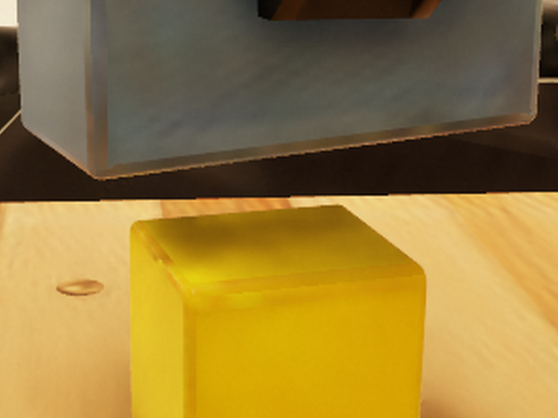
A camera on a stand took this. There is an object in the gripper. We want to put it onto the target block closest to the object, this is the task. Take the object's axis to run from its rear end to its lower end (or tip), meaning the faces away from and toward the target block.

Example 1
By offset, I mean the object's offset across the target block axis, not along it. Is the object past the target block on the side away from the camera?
Yes
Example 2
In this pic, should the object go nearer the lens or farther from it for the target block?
Nearer
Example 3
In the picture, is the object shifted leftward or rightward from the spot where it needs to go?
It's shifted rightward.
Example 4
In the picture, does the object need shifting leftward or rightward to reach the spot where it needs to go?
It needs shifting leftward.
